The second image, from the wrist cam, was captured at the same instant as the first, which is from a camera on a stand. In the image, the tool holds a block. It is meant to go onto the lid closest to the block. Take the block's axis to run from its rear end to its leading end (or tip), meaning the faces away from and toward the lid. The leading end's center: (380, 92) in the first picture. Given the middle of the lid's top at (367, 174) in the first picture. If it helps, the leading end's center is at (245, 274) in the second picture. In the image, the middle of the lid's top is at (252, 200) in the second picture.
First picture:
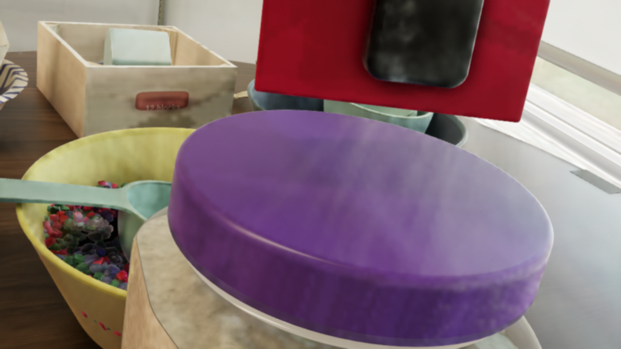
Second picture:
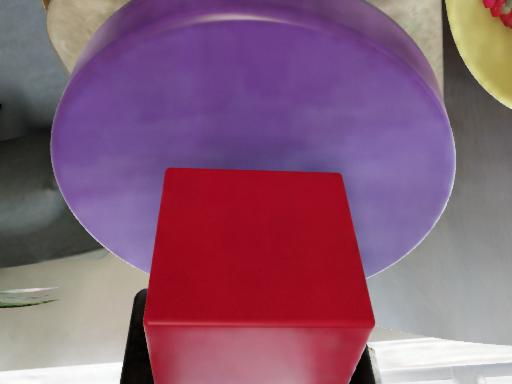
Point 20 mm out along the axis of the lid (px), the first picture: (385, 100)
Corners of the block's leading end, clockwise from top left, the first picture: (258, 65), (484, 93), (521, 124), (253, 91)
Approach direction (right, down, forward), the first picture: [-0.19, 0.90, 0.40]
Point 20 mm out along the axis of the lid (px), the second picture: (248, 272)
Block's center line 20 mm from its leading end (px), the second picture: (247, 368)
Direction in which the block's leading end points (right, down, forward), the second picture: [-0.03, -0.71, 0.71]
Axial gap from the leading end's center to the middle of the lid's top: 21.7 mm
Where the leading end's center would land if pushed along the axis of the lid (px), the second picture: (250, 195)
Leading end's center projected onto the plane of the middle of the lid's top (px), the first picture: (360, 174)
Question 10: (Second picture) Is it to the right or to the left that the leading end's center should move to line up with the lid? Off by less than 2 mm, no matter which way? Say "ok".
ok
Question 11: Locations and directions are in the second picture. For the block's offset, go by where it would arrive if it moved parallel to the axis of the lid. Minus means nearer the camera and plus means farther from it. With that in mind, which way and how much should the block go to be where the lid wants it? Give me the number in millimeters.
+1.7 mm
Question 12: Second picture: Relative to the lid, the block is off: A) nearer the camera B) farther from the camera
A
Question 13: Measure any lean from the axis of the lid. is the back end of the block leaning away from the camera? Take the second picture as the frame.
no
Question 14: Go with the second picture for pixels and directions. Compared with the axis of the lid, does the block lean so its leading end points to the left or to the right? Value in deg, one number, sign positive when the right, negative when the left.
-4
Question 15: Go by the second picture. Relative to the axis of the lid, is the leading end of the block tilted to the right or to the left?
Left
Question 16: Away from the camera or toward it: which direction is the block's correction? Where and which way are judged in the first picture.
Away from the camera.
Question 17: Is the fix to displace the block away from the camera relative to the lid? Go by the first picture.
Yes
